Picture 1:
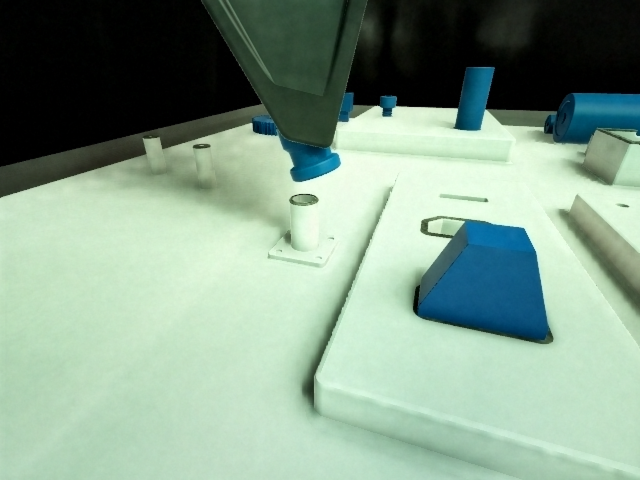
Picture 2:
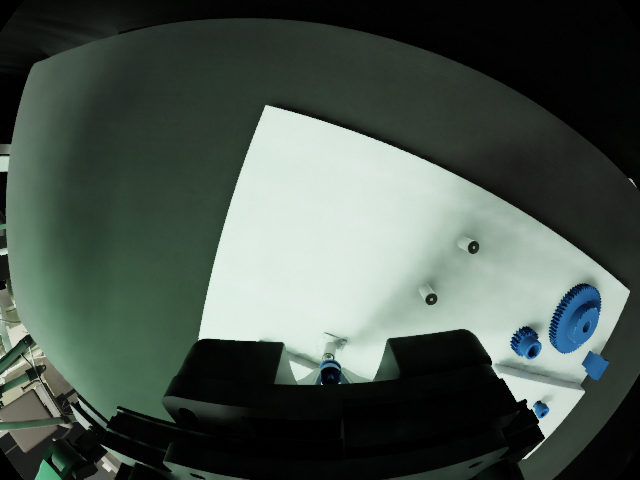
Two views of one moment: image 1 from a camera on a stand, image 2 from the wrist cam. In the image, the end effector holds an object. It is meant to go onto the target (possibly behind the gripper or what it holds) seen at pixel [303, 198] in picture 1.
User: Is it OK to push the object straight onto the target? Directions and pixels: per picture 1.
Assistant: No. Swing the object's tail end 19° right and 7° closer to the camera, pivoting on its leading end. Move the object 3.9 mm left and 2.2 mm closer to the camera. Then push it straight on.
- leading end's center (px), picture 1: [317, 173]
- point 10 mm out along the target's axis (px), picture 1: [303, 163]
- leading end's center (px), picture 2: [330, 369]
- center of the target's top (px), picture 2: [328, 358]
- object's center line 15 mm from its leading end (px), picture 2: [330, 377]
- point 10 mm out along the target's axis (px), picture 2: [326, 367]
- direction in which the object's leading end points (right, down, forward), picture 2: [0.03, 0.16, 0.99]
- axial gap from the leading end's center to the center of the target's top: 6.6 mm
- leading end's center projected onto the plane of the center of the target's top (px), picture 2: [331, 363]
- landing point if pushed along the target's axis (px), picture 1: [317, 195]
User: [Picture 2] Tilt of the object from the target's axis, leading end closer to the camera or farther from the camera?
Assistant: farther
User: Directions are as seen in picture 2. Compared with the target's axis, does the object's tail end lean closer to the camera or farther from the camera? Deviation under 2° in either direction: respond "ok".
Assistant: closer
